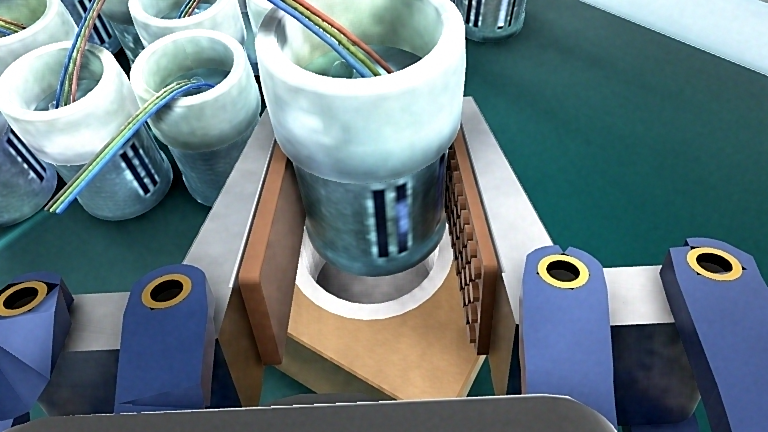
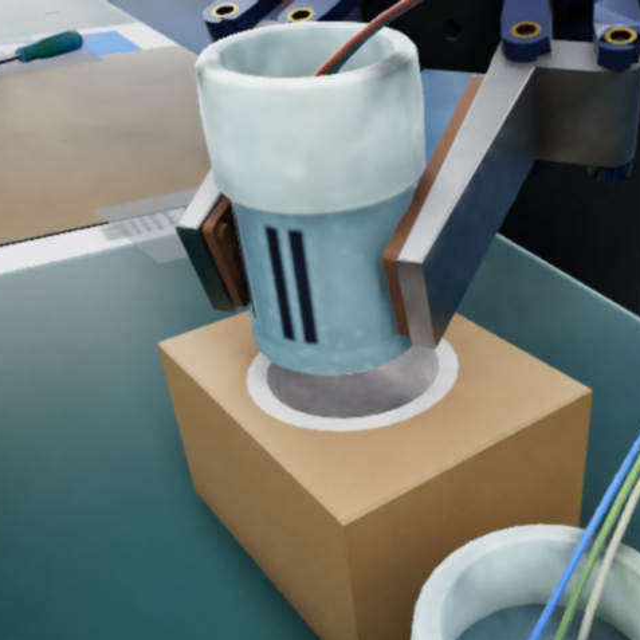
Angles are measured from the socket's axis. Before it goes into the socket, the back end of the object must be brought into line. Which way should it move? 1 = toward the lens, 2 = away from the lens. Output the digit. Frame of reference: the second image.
2
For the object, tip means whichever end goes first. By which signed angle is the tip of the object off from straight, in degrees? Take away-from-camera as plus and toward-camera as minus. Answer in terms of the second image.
+4°
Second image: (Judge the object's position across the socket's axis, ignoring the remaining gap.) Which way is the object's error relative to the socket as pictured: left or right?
Left
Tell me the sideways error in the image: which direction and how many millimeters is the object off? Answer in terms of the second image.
Left, 1.9 mm
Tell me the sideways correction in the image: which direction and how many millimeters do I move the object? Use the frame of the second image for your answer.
Right, 1.9 mm
